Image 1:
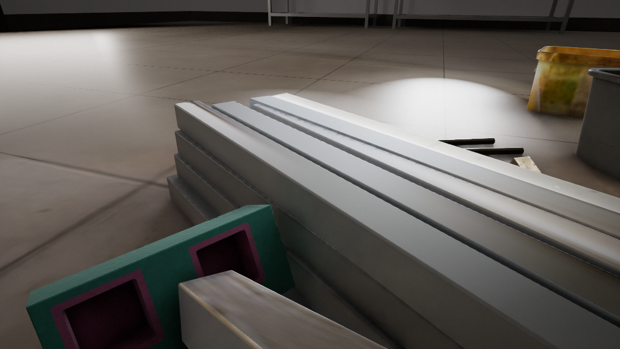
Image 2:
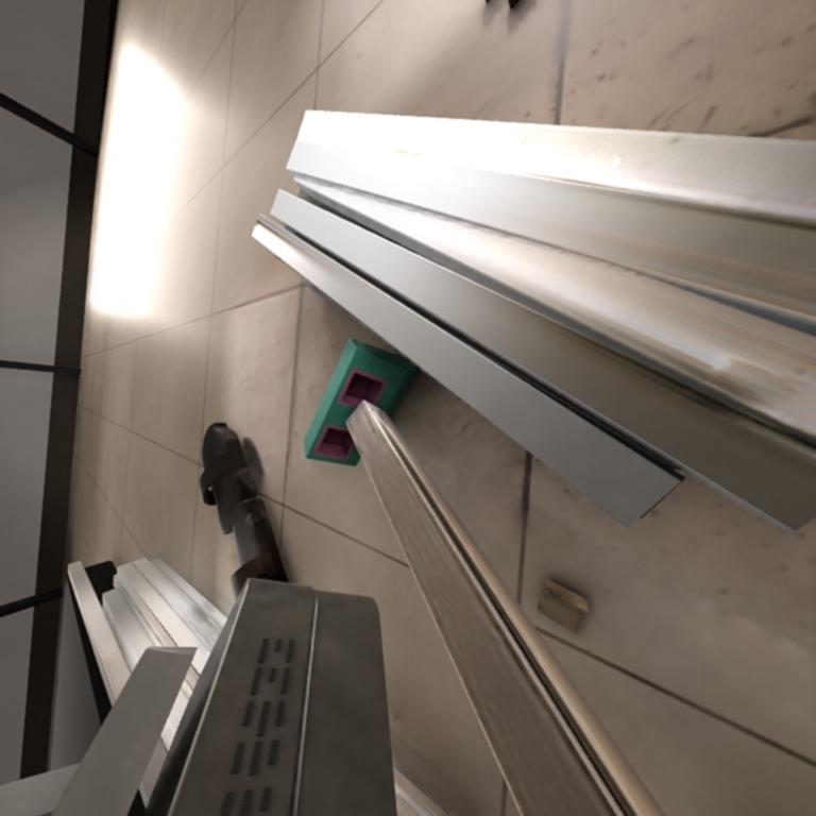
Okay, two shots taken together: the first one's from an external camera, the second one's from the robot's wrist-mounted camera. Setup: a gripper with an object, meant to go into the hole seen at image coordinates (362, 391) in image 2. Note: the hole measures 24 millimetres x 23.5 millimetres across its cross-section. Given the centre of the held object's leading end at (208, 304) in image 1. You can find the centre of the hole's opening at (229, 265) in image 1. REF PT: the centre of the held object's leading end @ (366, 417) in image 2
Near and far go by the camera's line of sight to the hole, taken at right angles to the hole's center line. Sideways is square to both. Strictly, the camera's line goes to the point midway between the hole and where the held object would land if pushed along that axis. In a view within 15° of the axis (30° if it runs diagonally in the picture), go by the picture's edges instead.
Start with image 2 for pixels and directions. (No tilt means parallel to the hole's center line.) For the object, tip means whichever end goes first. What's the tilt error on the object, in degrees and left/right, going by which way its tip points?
2.1° left

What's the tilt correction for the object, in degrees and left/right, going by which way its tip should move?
2.1° right

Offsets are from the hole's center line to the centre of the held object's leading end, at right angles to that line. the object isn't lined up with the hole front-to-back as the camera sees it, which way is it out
back, away from the camera

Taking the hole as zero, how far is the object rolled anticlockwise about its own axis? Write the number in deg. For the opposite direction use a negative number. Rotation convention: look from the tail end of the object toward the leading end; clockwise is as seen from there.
-13.2

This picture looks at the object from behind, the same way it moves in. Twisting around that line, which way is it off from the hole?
Clockwise.

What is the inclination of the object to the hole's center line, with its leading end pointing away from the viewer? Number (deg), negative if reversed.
-3.0

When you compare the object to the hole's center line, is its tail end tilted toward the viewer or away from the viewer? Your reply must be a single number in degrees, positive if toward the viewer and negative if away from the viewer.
-3.0

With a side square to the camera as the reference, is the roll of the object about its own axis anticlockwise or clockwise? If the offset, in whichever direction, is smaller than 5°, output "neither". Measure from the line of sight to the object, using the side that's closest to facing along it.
anticlockwise

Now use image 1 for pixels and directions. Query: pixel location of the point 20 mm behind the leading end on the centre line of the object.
(229, 321)

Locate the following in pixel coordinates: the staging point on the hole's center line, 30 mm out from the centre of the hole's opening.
(262, 276)

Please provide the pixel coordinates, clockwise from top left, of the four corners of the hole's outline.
(195, 251), (244, 229), (260, 277), (213, 303)

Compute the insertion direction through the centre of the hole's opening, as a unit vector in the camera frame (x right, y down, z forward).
[-0.60, 0.07, 0.80]

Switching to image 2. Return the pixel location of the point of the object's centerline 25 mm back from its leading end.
(377, 437)

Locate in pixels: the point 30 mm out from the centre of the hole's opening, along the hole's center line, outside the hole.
(373, 411)

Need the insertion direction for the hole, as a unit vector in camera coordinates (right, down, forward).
[-0.38, -0.48, 0.79]

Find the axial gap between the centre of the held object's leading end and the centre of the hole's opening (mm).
7.7

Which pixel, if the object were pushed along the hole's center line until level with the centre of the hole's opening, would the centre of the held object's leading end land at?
(363, 412)

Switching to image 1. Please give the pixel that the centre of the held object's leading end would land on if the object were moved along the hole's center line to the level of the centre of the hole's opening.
(202, 300)
